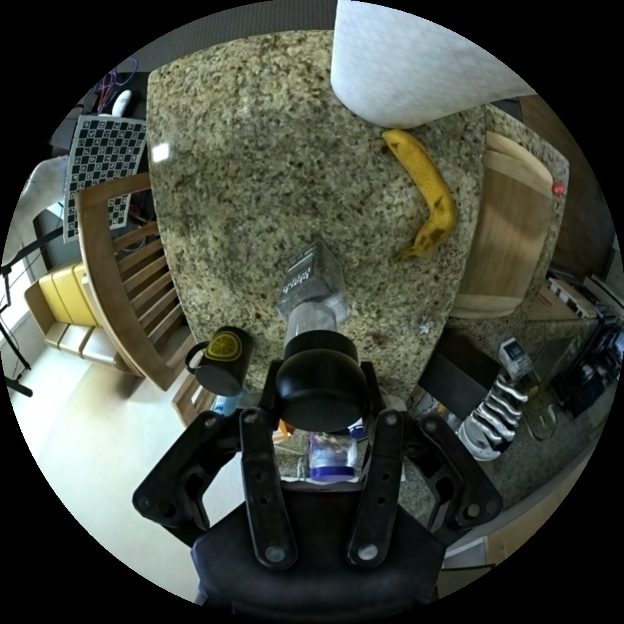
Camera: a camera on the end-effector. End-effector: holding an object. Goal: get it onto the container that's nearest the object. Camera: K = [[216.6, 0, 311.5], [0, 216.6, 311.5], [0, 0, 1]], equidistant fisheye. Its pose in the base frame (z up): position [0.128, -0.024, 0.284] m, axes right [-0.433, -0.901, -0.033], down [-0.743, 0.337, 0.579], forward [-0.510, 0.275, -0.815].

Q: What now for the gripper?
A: Shift the object 6.6 mm left and 14.7 mm away from the camera. Then guide it straight on.

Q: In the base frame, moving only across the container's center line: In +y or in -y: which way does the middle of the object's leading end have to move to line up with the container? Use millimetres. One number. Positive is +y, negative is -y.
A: 12.4

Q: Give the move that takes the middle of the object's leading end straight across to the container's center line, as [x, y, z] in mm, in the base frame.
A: [-10.3, 12.4, 0.0]

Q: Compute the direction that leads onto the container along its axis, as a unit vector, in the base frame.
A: [0.00, 0.00, -1.00]

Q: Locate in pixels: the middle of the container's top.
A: x=311, y=355

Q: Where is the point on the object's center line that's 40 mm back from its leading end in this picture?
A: x=320, y=412

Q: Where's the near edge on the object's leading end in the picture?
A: x=322, y=329

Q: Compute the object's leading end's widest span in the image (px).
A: 74 px

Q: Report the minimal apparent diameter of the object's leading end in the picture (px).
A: 51 px

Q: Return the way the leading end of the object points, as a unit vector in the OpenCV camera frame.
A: [0.04, -0.57, 0.82]

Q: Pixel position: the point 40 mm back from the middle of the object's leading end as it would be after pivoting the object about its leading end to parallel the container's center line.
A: x=320, y=413

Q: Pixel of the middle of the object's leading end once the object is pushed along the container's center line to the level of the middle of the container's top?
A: x=320, y=341
